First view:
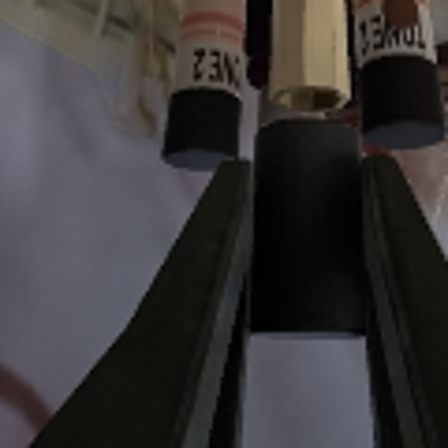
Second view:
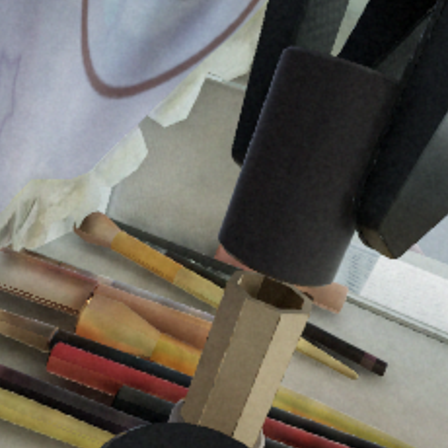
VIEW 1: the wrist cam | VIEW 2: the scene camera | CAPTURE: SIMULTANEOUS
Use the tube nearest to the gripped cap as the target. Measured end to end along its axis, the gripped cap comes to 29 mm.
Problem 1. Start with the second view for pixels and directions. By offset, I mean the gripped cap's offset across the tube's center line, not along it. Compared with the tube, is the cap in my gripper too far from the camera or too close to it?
It's too close to the camera.
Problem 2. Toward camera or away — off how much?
1 mm toward the camera.
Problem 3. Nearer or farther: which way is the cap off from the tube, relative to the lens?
Nearer
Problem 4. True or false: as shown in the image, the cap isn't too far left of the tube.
False
